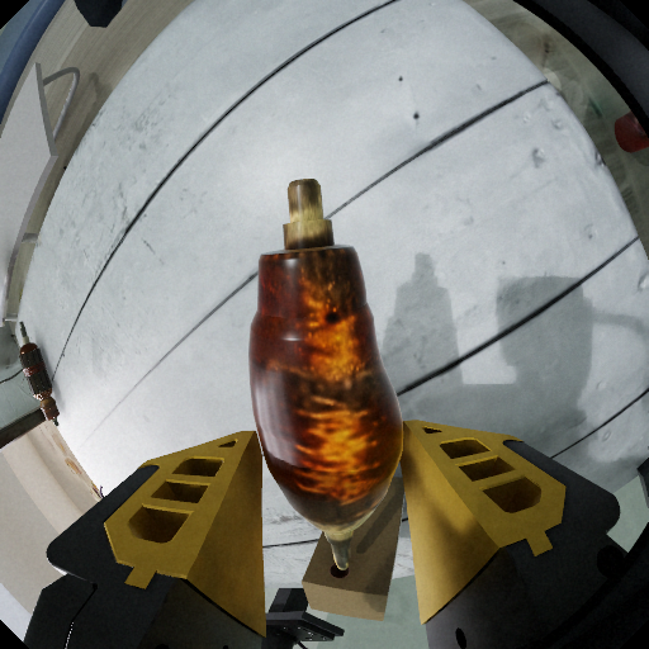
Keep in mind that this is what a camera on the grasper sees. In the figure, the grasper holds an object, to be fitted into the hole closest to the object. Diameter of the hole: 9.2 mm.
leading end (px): [343, 565]
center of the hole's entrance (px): [339, 570]
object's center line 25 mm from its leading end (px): [339, 540]
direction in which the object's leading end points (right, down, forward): [0.10, 0.95, 0.30]
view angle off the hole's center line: 28.8°
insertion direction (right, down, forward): [0.09, 0.96, 0.25]
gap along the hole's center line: 5 mm
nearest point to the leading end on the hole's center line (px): [339, 566]
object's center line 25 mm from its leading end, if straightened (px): [340, 538]
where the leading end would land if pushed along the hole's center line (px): [343, 569]
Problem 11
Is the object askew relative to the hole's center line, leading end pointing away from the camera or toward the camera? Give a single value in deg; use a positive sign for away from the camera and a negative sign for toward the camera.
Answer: 2.9
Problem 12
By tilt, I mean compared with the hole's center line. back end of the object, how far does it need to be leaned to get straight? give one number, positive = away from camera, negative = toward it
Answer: +2.9°
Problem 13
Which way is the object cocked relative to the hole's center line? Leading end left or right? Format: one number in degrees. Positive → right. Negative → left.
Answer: 1.1
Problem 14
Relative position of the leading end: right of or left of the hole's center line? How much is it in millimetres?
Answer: right, 2 mm
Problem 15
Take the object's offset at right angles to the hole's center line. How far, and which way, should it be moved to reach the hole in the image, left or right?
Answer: 2 mm left
